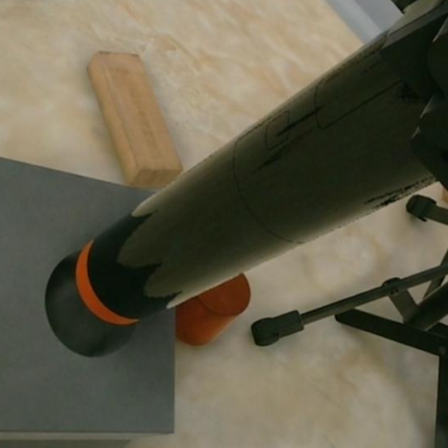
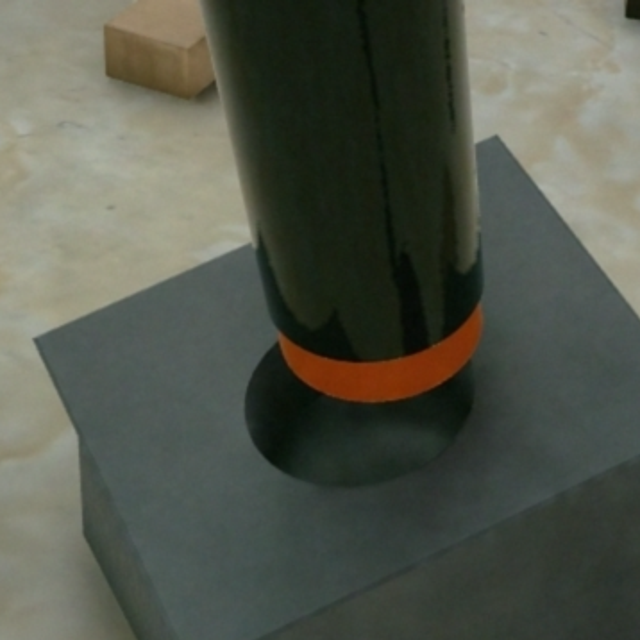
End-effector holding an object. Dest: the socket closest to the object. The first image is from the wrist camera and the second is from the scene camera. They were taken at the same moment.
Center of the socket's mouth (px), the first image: (94, 302)
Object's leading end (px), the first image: (116, 279)
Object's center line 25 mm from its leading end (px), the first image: (155, 256)
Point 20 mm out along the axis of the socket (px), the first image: (126, 291)
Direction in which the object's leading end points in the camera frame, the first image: [-0.64, 0.41, 0.65]
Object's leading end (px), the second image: (381, 332)
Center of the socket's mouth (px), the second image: (359, 392)
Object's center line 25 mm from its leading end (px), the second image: (363, 208)
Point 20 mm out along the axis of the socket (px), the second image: (336, 309)
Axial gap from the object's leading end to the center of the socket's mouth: 12 mm
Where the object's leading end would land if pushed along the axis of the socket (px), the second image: (393, 382)
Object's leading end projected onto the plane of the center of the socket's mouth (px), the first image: (97, 286)

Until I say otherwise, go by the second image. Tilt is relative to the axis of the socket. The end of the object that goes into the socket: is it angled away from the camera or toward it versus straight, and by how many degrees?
Toward the camera, 4°

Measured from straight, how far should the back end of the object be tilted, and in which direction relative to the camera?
4°, toward the camera

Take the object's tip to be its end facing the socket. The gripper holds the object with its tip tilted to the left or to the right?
The tip is tilted to the left.

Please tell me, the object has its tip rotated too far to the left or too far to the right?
Too far to the left.
